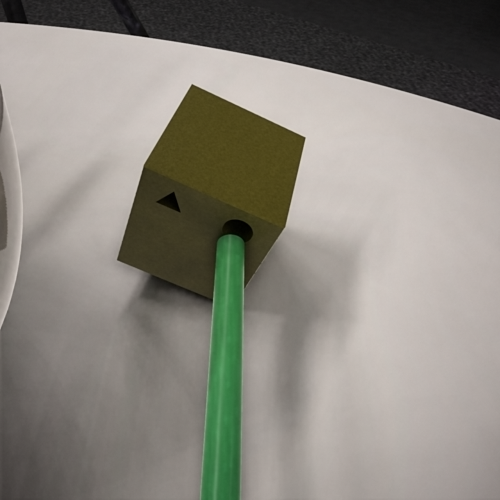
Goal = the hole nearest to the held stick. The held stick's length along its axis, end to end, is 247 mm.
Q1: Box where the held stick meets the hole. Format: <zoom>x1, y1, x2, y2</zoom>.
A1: <zoom>170, 200, 290, 320</zoom>
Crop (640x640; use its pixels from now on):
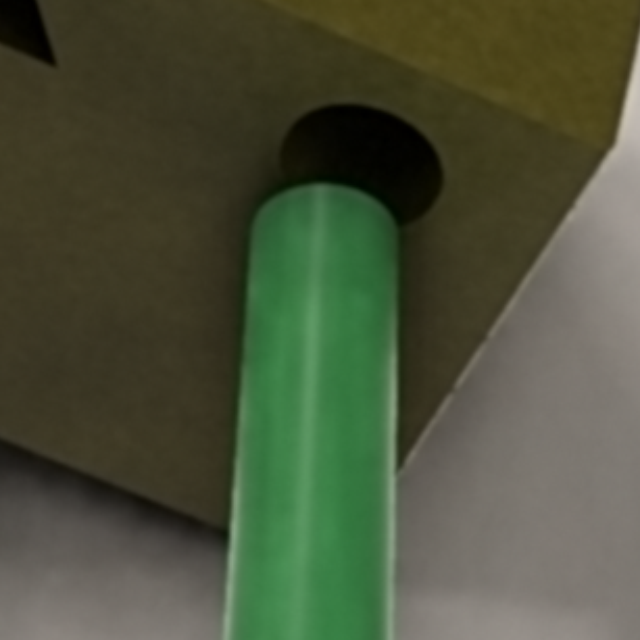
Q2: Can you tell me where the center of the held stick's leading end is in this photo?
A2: [324, 235]
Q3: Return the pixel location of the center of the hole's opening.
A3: [361, 168]
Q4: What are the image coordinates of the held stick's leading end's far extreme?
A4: [309, 283]
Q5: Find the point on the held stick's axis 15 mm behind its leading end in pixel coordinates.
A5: [314, 449]
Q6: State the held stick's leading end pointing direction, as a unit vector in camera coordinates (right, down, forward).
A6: [0.01, -0.74, 0.68]
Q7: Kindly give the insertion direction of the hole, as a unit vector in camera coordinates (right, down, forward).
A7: [0.20, -0.70, 0.68]
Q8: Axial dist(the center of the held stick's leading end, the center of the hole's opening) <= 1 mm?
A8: yes
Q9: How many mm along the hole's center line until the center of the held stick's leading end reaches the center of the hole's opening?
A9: 1.0 mm
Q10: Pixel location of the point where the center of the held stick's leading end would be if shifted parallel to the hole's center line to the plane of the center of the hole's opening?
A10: [328, 222]
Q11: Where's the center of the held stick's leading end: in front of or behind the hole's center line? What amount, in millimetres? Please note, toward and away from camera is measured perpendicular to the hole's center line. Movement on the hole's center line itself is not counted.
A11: 4.9 mm behind
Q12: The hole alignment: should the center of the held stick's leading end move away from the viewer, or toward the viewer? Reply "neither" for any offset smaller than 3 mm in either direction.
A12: toward
